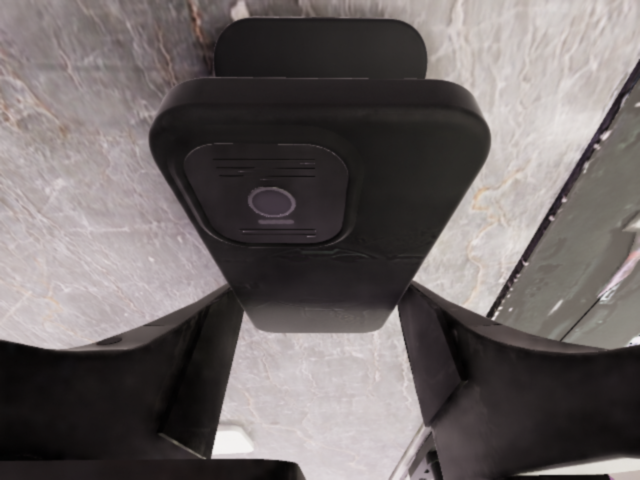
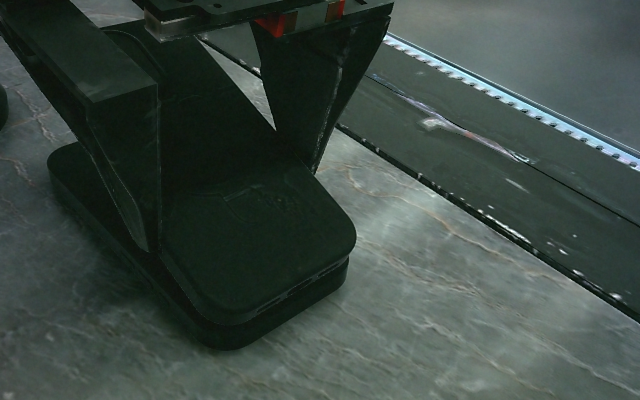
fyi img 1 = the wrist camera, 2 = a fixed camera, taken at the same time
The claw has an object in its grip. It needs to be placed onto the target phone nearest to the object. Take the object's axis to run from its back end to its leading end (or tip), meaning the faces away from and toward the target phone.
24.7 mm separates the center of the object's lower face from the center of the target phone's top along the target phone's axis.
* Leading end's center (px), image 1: (319,255)
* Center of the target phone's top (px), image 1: (319,216)
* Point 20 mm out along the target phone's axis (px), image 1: (319,243)
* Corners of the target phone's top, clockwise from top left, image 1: (206,22), (434,24), (377,315), (260,315)
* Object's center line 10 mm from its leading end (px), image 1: (319,277)
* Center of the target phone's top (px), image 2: (188,199)
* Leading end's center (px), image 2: (190,157)
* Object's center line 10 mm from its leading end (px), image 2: (194,142)
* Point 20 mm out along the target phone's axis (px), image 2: (187,163)
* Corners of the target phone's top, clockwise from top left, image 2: (38,151), (168,111), (360,254), (219,338)
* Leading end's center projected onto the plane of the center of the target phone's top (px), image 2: (192,203)
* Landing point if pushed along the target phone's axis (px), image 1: (319,221)
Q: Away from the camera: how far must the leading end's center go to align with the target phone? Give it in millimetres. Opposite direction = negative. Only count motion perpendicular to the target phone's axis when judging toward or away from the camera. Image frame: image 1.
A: -3.1
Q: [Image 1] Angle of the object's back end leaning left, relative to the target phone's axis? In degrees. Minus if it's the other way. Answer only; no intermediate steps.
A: 0
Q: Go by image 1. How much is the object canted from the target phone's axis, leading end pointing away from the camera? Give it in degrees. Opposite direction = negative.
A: -19
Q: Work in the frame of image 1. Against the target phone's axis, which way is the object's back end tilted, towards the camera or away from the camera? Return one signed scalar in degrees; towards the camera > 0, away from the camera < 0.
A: -19
